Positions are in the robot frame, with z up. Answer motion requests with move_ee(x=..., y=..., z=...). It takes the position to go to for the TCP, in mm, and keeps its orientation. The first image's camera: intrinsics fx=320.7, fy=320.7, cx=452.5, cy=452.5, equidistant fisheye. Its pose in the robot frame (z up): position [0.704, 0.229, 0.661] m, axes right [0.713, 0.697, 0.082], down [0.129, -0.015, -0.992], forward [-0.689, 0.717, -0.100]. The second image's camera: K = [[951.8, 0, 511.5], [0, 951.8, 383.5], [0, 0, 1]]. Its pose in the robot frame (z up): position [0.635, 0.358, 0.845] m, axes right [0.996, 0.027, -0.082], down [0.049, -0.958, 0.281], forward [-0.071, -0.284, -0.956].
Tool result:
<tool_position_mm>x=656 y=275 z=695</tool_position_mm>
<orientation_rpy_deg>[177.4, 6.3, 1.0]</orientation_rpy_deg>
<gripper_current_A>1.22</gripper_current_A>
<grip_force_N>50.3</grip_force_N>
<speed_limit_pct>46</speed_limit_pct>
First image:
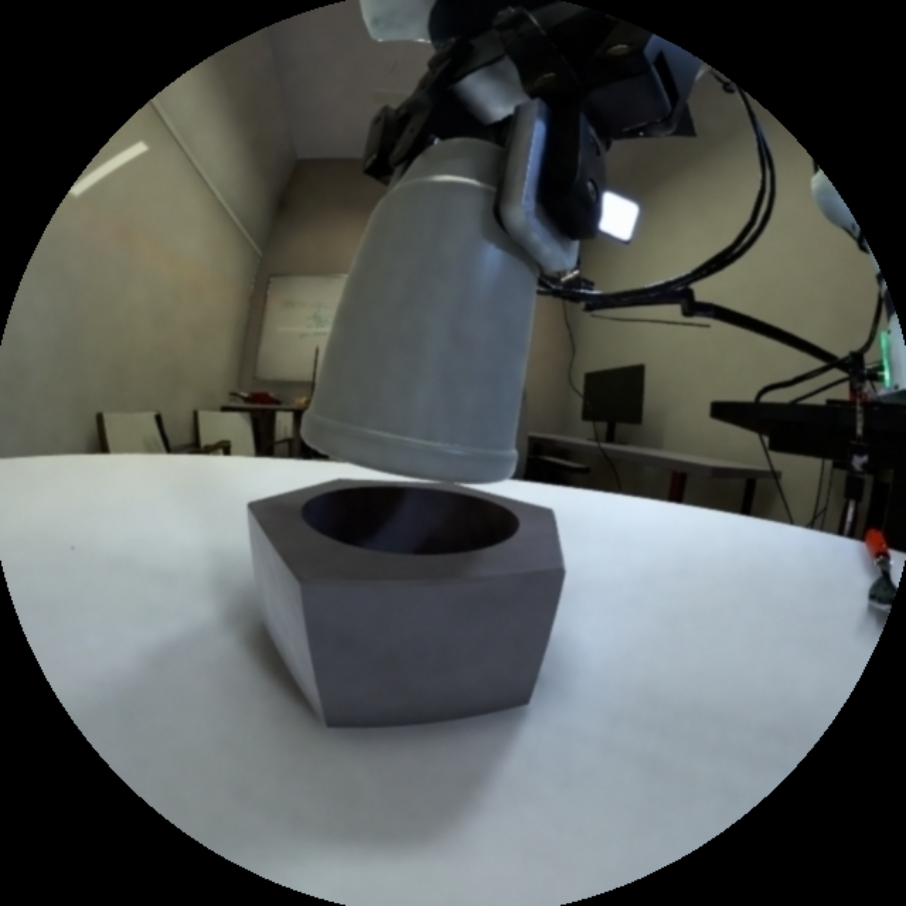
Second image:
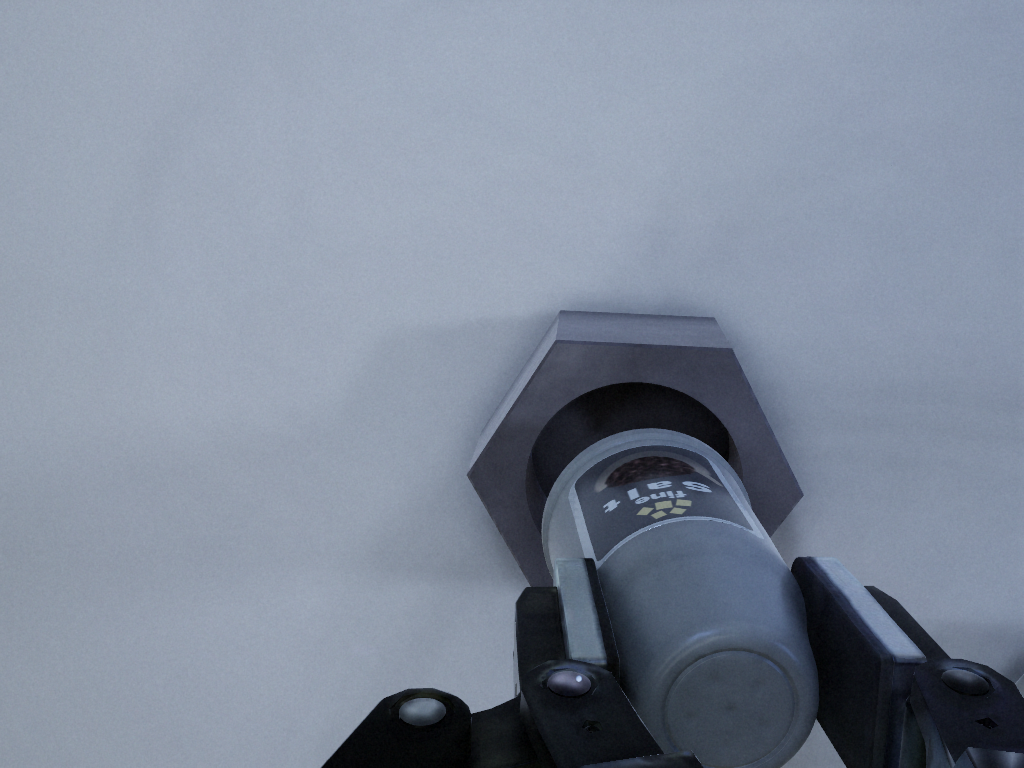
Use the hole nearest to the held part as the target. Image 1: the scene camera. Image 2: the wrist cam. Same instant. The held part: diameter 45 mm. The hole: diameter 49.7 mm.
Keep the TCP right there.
move_ee(x=656, y=275, z=695)
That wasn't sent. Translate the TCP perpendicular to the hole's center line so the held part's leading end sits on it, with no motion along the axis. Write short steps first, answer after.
Now at x=656 y=275 z=695
Move by x=-2 y=4 z=0
x: 656 - 2 = 654
y: 275 + 4 = 279
z: 695 + 0 = 695
Answer: move_ee(x=654, y=279, z=695)
